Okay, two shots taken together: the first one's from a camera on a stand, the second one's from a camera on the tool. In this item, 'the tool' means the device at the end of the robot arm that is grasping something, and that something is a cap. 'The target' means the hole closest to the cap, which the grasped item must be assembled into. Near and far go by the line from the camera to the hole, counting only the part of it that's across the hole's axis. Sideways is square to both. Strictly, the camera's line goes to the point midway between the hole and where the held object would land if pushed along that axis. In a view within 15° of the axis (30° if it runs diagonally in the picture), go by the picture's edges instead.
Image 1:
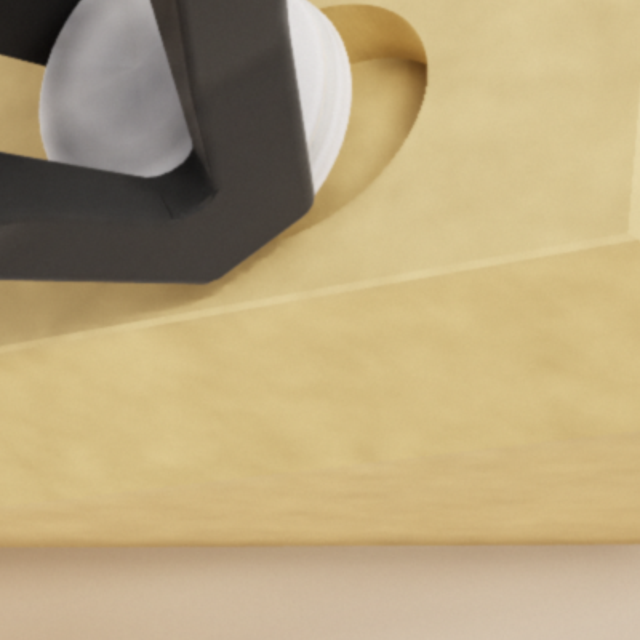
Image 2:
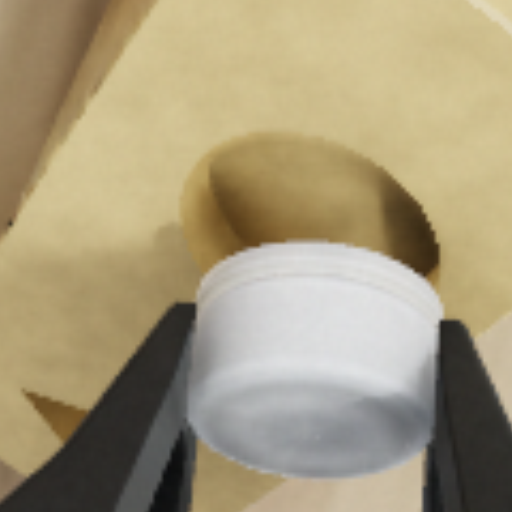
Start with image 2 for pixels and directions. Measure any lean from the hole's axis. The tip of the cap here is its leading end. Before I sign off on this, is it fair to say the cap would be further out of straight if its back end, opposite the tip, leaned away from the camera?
Yes
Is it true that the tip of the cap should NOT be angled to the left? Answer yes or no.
yes
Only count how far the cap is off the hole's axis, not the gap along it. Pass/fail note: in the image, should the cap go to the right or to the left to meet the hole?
To the left
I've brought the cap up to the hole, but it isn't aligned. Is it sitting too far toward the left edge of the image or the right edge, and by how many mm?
The right edge, 4.9 mm
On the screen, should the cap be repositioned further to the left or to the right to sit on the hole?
It should be repositioned further to the left.
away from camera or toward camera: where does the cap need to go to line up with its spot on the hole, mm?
toward camera, 2.8 mm
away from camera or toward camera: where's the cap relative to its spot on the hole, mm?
away from camera, 2.8 mm
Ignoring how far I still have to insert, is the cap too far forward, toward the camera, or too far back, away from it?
It's too far back.
